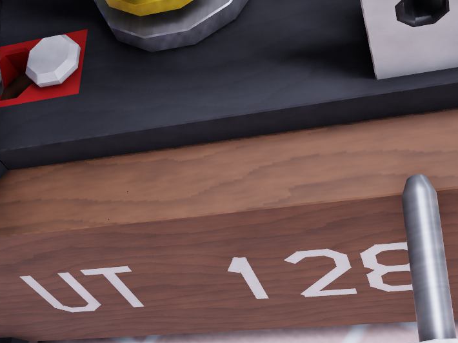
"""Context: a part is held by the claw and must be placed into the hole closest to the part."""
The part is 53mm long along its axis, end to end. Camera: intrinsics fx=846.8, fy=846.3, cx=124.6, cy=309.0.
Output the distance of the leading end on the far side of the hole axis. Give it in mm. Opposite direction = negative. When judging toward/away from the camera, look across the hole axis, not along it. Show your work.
Leading end at (416, 176), hole at (421, 8)
Gap along the axis ≈ 29.2 mm
Pushed straight in, it lands at (410, 22)
Its miss has a component of 12.0 px further from the camera
Scale that way ≈ 4.3 px/mm
Offset = 12.0 / 4.3 = 2.8 mm
Answer: +2.8
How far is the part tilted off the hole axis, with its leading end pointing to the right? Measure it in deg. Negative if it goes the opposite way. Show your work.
Leading end at (416, 176)
20 mm back along its center line: (433, 306)
If it were straight, that would be at (420, 299)
The difference has a component of 12.0 px to the right
At about 7.49 px/mm, that's 12.0 / 7.49 = 1.6 mm
Its rear end leans asin(1.6 / 20) = 5° that way, so its leading end points to the left
Answer: -5
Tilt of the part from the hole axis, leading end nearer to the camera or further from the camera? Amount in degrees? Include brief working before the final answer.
Leading end at (416, 176)
20 mm back along its center line: (433, 306)
If it were straight, that would be at (420, 299)
The difference has a component of 9.5 px further from the camera
At about 2.8 px/mm, that's 9.5 / 2.8 = 3.4 mm
Its rear end leans asin(3.4 / 20) = 10° that way, so its leading end points nearer to the camera
Answer: nearer, 10°
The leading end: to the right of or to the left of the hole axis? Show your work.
Leading end at (416, 176), hole at (421, 8)
Gap along the axis ≈ 29.2 mm
Pushed straight in, it lands at (410, 22)
Its miss has a component of 12.2 px to the left
Scale that way ≈ 6.66 px/mm
Offset = 12.2 / 6.66 = 1.8 mm
Answer: left
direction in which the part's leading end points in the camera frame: [-0.03, -0.97, 0.25]
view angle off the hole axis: 48°
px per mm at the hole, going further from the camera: 4.4
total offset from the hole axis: 3.3 mm
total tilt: 11°
